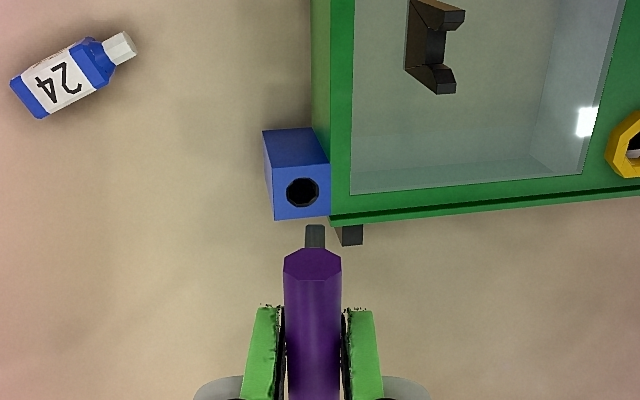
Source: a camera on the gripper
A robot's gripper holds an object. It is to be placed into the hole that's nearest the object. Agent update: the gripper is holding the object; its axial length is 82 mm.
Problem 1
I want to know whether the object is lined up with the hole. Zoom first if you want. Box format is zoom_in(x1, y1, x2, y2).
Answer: zoom_in(250, 160, 370, 280)
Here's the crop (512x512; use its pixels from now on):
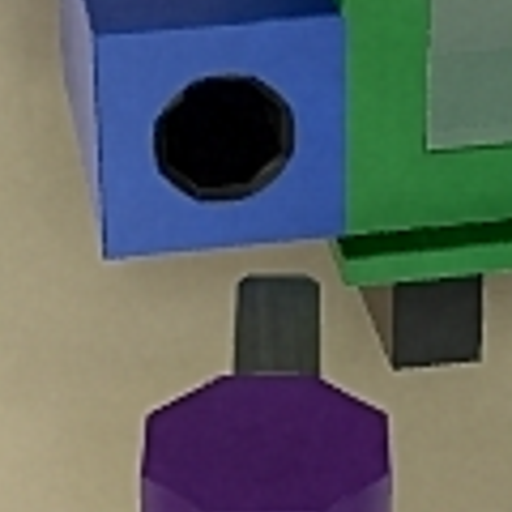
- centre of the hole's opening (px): (224, 139)
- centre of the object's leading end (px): (278, 301)
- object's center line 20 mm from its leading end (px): (276, 415)
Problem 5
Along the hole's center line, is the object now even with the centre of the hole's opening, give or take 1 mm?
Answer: no
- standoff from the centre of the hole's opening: 34.4 mm
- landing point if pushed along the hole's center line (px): (222, 140)
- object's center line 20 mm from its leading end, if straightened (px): (317, 416)
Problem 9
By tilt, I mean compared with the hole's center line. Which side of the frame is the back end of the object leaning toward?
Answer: Left
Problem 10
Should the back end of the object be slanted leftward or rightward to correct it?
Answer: It should be slanted rightward.
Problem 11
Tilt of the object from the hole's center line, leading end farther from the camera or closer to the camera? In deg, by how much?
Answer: 4° farther
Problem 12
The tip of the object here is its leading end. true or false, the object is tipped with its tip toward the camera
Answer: false
